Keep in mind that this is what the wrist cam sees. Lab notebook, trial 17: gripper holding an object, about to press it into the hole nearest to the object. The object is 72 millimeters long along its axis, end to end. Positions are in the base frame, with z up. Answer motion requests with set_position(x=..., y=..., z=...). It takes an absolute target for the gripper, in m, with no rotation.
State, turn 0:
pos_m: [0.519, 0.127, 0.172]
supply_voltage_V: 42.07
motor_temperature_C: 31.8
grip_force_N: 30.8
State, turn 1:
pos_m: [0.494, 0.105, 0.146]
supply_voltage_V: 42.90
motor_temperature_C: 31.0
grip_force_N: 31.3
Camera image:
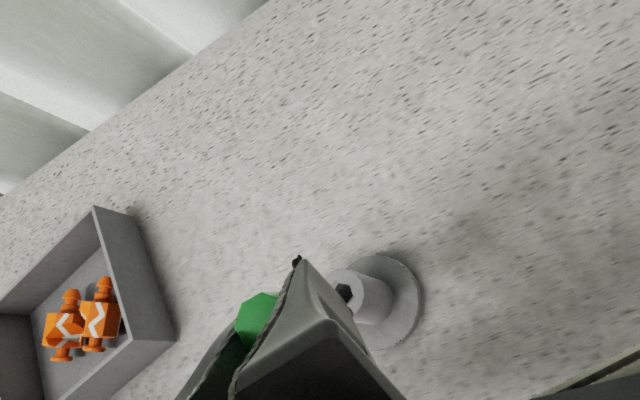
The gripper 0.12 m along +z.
set_position(x=0.494, y=0.105, z=0.266)
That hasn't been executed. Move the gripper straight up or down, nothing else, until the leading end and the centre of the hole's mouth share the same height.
set_position(x=0.494, y=0.105, z=0.132)
